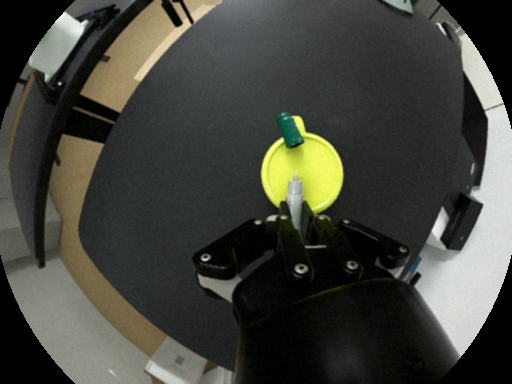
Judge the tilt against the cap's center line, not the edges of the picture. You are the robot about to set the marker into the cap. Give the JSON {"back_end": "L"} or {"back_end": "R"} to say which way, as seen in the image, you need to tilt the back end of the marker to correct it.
{"back_end": "R"}

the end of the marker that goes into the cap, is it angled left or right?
right

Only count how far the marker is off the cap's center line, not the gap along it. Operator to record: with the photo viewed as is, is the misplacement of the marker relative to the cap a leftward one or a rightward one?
Leftward
